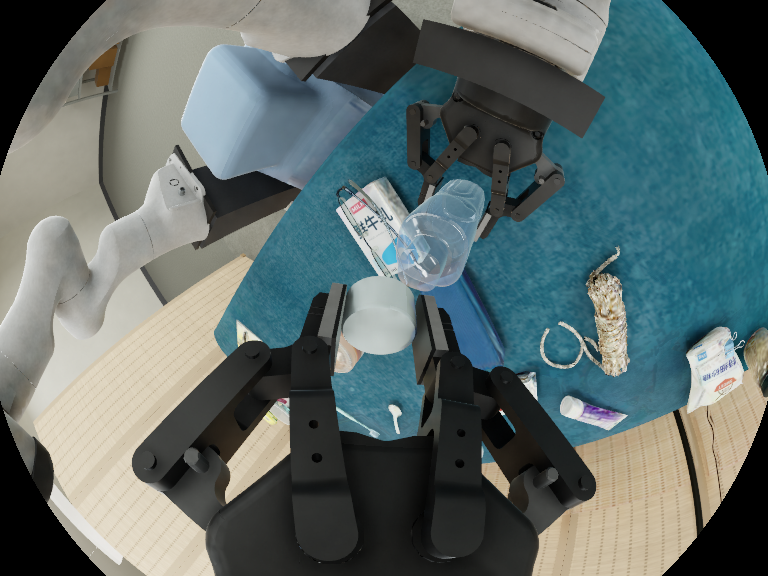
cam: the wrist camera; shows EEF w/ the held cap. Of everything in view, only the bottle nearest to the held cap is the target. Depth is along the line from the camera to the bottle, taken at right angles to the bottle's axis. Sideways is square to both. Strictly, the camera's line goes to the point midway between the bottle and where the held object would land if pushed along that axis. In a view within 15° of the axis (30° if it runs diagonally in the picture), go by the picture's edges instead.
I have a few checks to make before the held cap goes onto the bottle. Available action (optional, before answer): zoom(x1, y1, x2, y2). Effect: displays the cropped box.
zoom(310, 220, 480, 390)
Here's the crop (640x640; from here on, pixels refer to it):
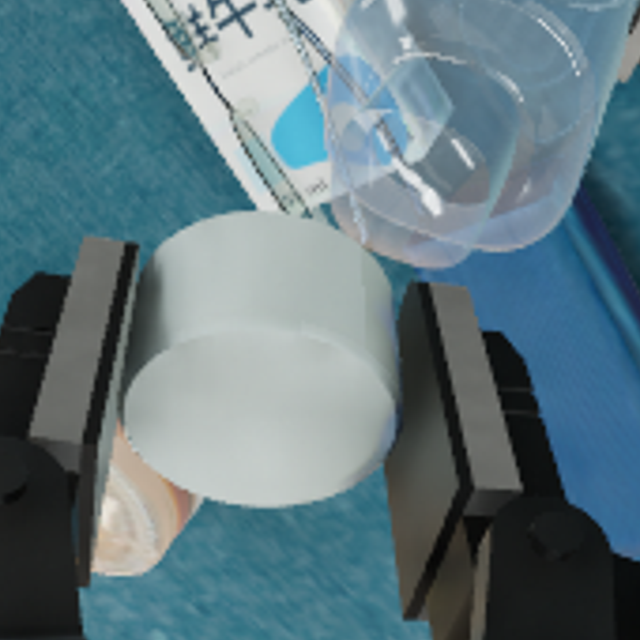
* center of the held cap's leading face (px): (264, 315)
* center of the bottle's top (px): (406, 191)
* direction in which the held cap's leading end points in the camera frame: [0.02, -0.67, 0.75]
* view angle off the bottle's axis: 32°
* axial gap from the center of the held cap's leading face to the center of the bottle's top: 38.0 mm
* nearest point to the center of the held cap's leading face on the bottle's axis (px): (317, 326)
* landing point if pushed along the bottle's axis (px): (362, 185)
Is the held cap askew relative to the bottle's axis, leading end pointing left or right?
left
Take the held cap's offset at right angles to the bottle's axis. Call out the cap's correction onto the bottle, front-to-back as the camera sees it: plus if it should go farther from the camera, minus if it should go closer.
-3.7 mm
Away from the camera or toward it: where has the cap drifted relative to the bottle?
Away from it
